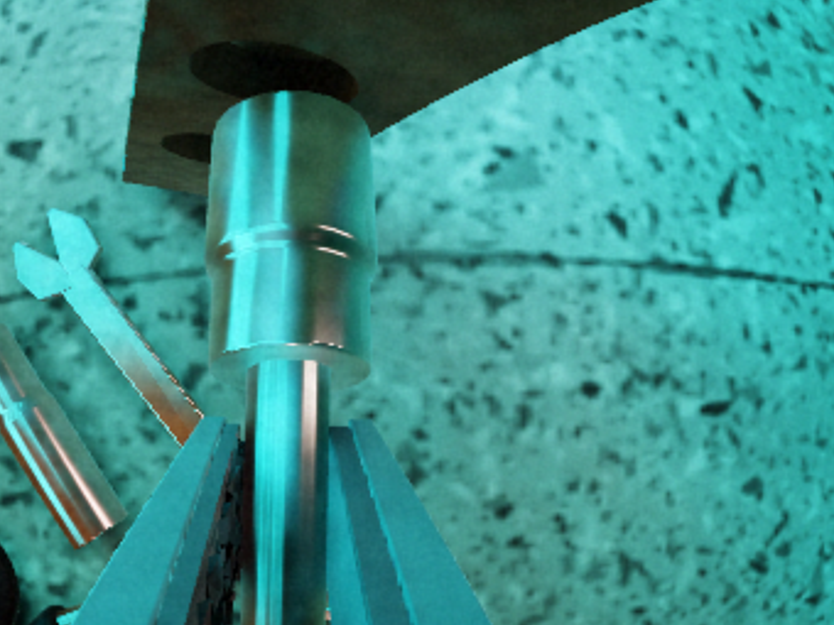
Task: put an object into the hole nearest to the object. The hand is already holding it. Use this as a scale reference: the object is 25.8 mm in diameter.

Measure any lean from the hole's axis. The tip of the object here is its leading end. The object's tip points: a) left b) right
a
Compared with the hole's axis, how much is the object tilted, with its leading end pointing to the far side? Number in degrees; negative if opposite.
21.8
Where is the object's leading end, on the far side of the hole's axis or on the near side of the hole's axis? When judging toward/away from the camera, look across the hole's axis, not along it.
far side
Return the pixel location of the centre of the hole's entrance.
(273, 77)
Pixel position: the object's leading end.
(291, 139)
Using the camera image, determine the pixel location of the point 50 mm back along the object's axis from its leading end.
(289, 426)
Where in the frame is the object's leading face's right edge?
(368, 147)
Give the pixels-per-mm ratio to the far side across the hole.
2.2
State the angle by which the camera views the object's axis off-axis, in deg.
51.5°
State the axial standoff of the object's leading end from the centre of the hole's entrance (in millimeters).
9.8 mm
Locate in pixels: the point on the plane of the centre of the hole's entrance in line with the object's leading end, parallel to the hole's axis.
(301, 87)
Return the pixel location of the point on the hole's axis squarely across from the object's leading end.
(262, 129)
